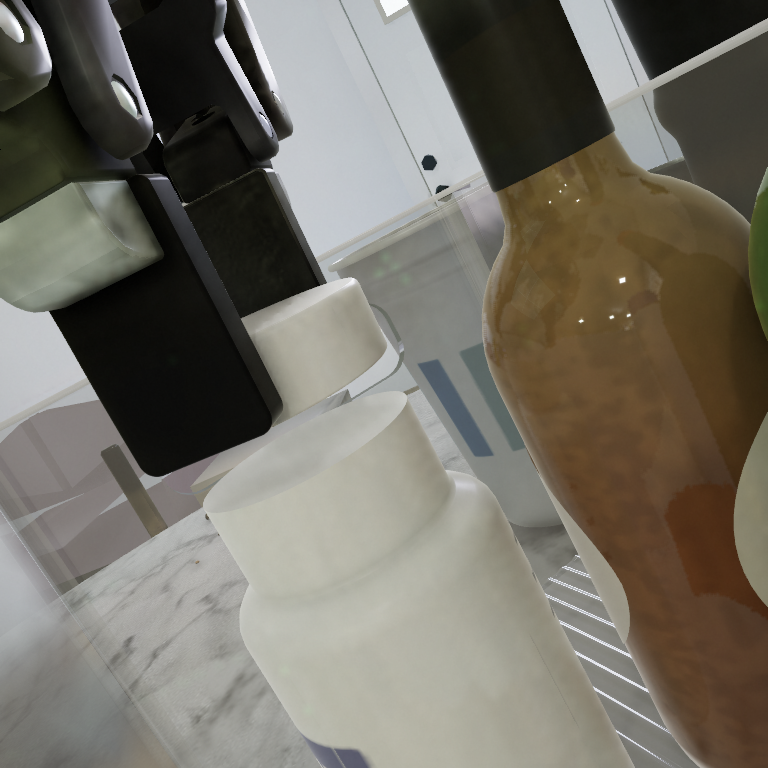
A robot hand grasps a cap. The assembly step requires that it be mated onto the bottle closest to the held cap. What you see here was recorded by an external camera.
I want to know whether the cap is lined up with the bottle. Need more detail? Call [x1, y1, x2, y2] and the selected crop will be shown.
[60, 160, 480, 580]
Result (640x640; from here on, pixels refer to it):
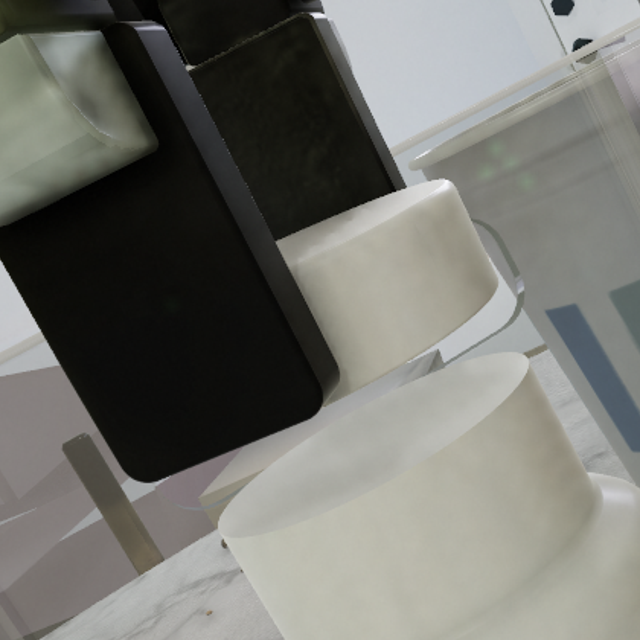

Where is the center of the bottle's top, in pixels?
(373, 436)

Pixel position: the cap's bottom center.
(317, 365)

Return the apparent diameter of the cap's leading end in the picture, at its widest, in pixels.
413 px

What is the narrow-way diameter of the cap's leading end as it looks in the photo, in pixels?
73 px

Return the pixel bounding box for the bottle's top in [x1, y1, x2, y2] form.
[219, 350, 526, 537]

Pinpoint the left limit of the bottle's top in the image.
(216, 525)

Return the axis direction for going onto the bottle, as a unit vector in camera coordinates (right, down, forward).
[0.46, 0.87, 0.20]

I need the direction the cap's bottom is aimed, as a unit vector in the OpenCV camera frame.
[0.40, 0.89, 0.22]

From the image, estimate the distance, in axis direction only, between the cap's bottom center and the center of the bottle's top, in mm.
10 mm

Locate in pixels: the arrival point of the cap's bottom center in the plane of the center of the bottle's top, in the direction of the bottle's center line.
(359, 440)

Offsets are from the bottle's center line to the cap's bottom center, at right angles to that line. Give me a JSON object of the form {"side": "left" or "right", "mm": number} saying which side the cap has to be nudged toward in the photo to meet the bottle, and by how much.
{"side": "right", "mm": 2}

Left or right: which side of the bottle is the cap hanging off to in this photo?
left

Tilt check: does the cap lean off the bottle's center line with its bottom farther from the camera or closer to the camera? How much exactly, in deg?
Farther, 2 degrees

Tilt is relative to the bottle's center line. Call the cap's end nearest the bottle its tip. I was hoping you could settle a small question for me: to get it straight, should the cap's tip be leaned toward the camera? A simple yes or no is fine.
Yes

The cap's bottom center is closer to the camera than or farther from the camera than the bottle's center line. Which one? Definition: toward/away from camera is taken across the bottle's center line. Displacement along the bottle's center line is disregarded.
Farther

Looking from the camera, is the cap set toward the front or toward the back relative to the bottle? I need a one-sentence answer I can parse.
It is set toward the back.

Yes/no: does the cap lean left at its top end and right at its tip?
no

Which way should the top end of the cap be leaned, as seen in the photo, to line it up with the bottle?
Left
